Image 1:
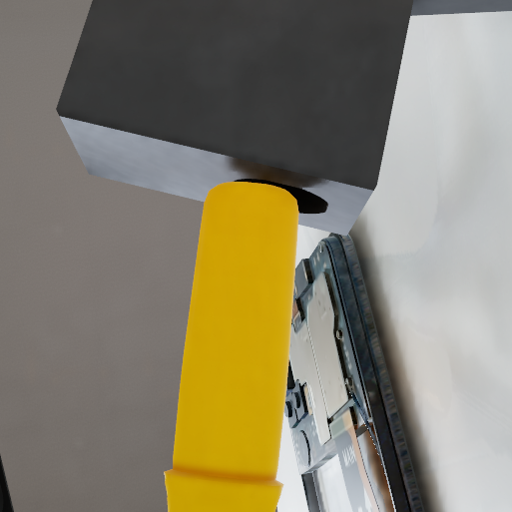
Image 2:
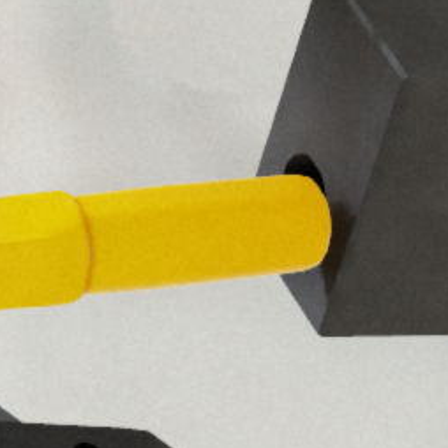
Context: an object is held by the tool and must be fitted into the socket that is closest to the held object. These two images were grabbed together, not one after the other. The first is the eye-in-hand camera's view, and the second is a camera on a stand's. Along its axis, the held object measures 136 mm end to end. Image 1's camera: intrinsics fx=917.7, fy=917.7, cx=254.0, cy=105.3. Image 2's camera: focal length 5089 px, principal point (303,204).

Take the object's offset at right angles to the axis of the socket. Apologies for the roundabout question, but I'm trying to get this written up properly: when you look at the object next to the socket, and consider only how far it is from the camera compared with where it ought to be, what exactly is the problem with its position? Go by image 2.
It's too close to the camera
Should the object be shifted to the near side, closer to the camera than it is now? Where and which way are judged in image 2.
No
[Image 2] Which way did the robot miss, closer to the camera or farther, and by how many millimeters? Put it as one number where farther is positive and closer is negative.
-7.8 mm
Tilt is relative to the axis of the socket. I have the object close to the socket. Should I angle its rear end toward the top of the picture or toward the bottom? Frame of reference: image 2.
Top
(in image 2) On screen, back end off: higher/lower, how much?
Lower, 6°
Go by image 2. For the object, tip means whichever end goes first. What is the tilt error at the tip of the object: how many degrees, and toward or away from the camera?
6° toward the camera
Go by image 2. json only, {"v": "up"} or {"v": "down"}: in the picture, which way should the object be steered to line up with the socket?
{"v": "up"}
